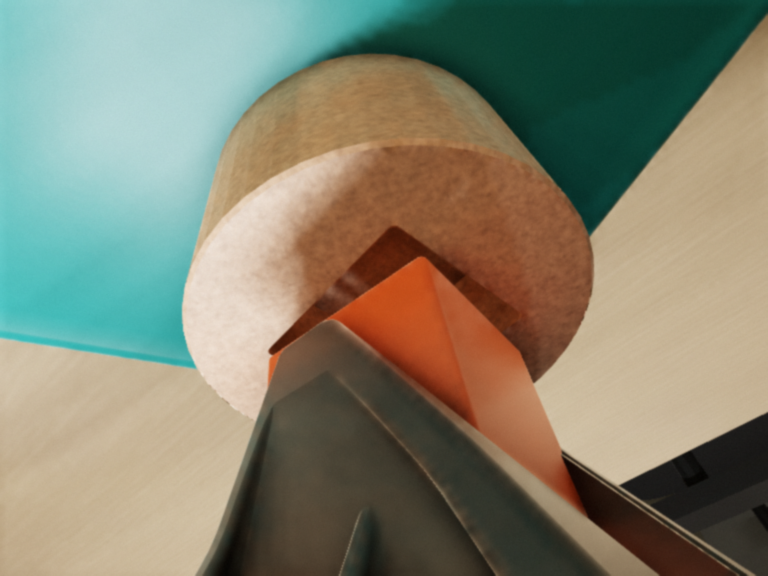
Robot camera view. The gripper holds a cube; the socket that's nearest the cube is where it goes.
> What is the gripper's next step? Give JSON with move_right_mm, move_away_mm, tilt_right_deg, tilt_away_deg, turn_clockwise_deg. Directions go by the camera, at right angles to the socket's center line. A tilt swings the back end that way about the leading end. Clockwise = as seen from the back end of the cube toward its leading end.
{"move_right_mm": 0.4, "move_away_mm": -2.0, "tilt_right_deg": 1, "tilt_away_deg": -2, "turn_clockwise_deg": -9}
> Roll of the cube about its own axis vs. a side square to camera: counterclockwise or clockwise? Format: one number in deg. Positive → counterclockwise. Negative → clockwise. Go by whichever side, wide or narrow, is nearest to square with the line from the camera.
30
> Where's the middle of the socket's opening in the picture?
(397, 333)
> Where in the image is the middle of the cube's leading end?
(398, 353)
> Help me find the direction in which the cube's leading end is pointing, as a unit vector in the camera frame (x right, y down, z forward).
[-0.12, -0.67, 0.73]
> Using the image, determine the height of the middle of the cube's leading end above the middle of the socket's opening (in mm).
2
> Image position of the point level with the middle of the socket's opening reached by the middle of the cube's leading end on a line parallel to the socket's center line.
(396, 341)
